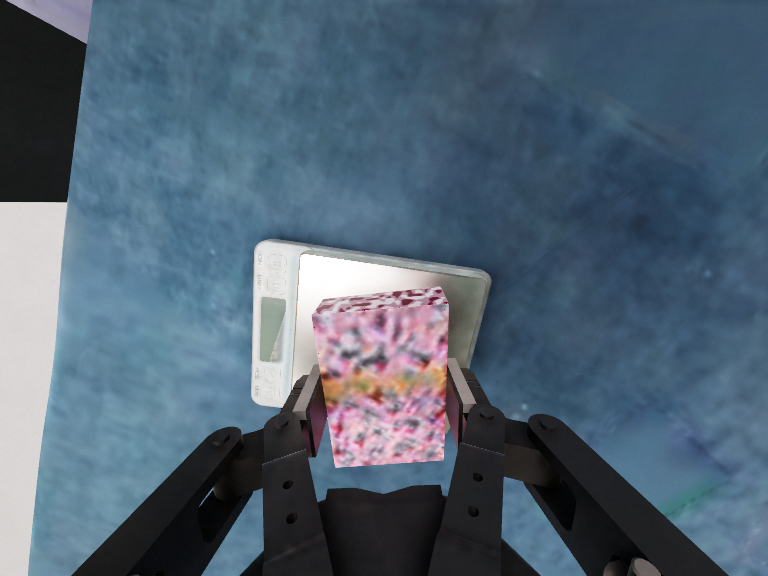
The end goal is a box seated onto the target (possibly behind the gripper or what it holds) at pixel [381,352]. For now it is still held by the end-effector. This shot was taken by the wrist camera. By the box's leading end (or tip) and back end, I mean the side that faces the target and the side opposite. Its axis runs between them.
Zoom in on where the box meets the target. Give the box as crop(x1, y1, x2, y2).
crop(270, 130, 610, 470)
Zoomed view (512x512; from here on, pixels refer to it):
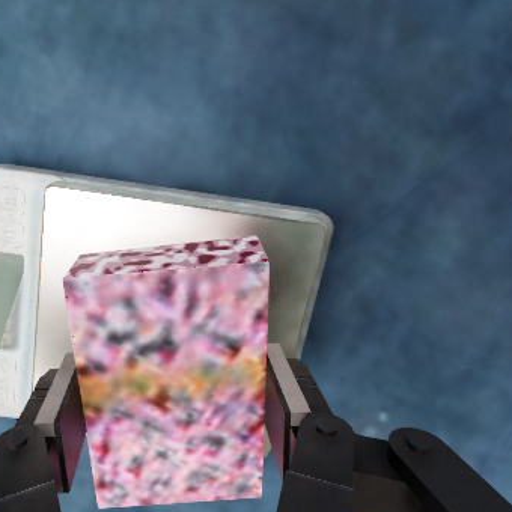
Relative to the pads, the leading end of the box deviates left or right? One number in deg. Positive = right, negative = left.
0
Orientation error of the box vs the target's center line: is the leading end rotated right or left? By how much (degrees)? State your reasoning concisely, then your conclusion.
Leading end at x=173, y=363
10 mm back along its center line: x=173, y=383
If it were straight, that would be at x=173, y=380
The difference has a component of 0.6 px right
At about 3.06 px/mm, that's 0.6 / 3.06 = 0.2 mm
Its back end leans asin(0.2 / 10) = 1° that way, so its leading end points left
=> left, 1°
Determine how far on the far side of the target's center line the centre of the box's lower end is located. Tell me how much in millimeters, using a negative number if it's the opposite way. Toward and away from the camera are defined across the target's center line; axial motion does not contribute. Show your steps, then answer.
Leading end at x=173, y=363, target at x=167, y=334
Gap along the axis ≈ 13.1 mm
Pushed straight on, it lands at x=173, y=344
Its miss has a component of 9.4 px farther from the camera
Scale that way ≈ 2.38 px/mm
Offset = 9.4 / 2.38 = 3.9 mm
=> 3.9
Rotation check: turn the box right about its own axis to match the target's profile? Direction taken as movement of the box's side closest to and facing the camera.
yes
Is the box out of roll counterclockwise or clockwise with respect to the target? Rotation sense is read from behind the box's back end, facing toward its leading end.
counterclockwise
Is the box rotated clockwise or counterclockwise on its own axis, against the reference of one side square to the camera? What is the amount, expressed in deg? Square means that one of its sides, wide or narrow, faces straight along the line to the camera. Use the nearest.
counterclockwise, 3°
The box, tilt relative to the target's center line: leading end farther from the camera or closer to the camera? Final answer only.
closer
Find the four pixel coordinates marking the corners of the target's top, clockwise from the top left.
x=42, y=181, x=331, y=223, x=269, y=461, x=26, y=430
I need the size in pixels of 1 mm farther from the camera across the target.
2.4
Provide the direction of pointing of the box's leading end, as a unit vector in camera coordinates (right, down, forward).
[-0.01, -0.38, 0.92]
